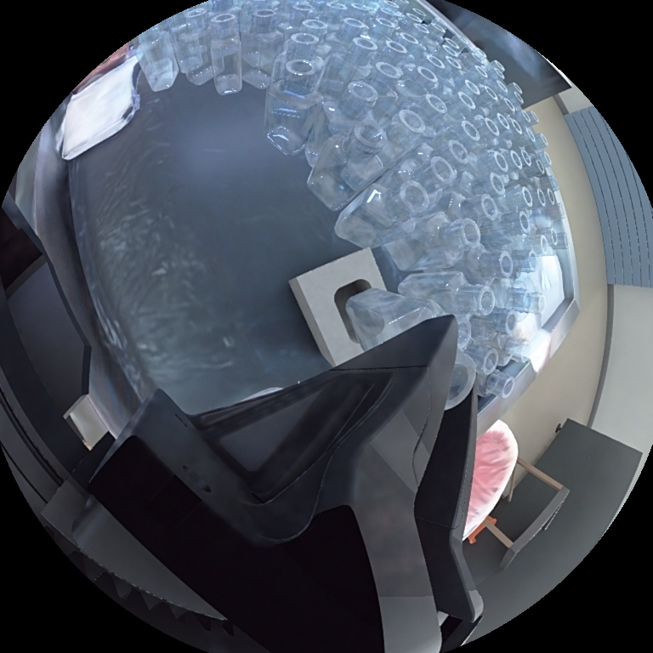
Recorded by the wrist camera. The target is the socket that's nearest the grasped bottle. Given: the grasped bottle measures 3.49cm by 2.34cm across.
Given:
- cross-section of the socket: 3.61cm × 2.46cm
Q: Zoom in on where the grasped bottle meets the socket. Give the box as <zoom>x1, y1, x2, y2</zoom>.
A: <zoom>270, 150, 550, 430</zoom>
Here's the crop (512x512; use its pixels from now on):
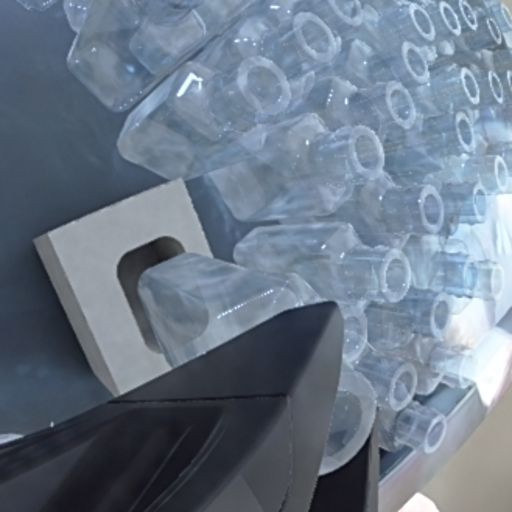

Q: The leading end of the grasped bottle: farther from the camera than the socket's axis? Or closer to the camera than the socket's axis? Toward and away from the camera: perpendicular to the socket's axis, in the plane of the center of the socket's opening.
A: Farther

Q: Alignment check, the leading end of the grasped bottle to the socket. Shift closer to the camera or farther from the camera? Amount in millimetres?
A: Closer, 5 mm

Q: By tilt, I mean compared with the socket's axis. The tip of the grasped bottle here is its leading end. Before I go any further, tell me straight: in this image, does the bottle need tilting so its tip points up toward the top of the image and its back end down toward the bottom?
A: No

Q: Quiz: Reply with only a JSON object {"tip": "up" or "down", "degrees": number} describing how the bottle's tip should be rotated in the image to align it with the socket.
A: {"tip": "down", "degrees": 7}

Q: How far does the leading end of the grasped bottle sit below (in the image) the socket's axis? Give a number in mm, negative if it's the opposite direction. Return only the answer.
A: 3

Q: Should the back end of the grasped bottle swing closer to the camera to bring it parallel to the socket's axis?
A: No

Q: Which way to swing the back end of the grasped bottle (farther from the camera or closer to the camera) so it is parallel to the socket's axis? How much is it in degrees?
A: Farther, 6°

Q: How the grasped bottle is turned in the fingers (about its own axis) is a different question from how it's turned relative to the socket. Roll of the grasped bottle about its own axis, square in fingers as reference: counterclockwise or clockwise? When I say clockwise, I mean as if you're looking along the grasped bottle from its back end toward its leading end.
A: Clockwise
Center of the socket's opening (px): x=165, y=295
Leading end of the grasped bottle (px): x=183, y=310
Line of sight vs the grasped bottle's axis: 21°
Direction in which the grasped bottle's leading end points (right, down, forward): [-0.11, -0.24, 0.96]
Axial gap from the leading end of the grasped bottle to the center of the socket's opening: 5 mm
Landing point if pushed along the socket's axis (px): x=176, y=308
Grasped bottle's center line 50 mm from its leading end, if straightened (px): x=279, y=338
